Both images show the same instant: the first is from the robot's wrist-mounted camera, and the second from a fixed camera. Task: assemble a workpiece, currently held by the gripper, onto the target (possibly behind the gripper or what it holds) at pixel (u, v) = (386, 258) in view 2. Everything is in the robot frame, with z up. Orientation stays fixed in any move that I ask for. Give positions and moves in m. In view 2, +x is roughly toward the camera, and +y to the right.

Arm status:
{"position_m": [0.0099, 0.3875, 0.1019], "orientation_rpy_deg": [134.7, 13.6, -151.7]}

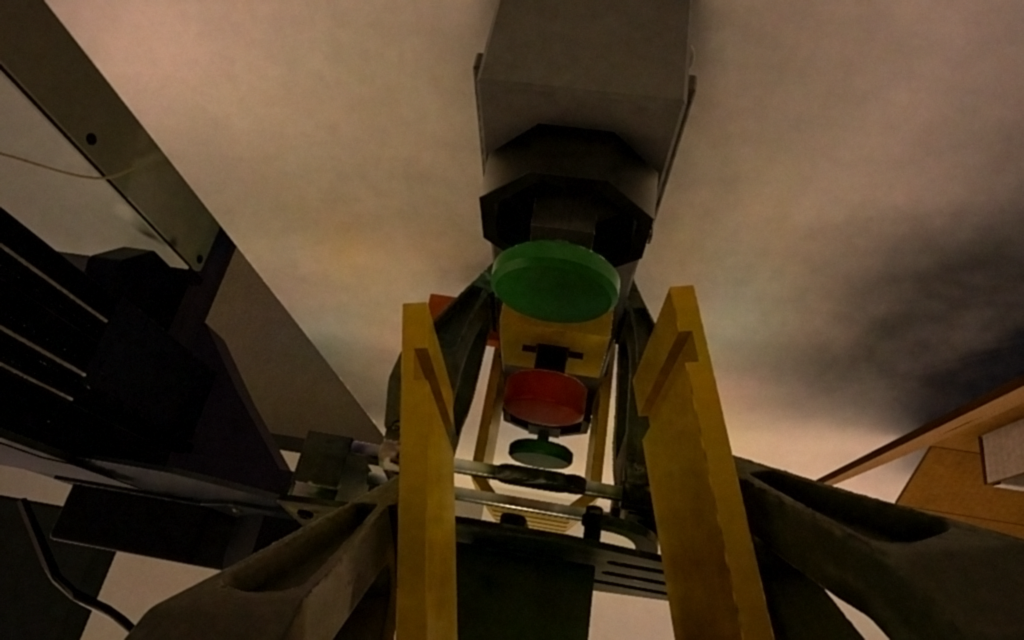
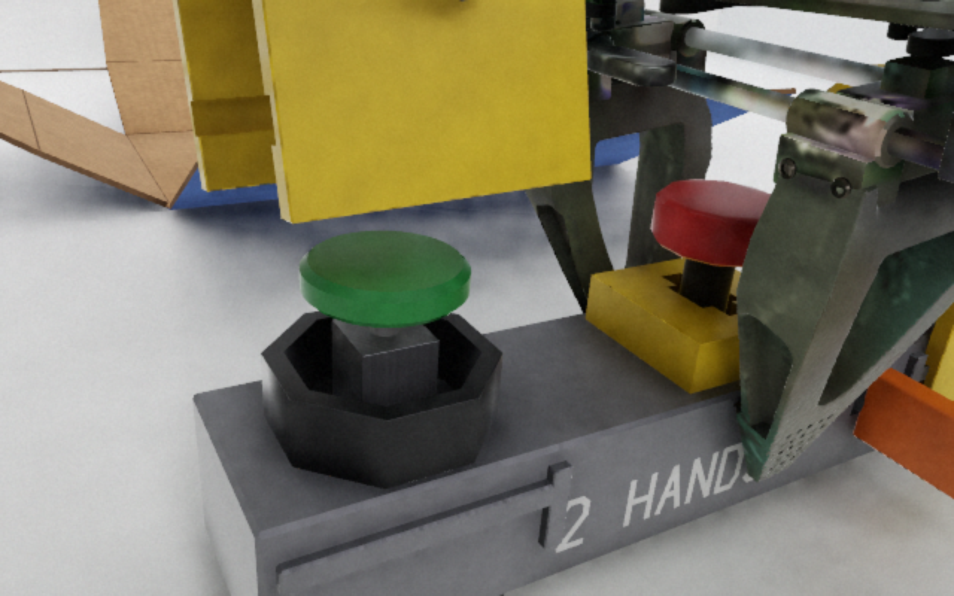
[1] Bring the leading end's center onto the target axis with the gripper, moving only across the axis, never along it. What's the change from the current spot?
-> [-0.0007, 0.0016, 0.0000]
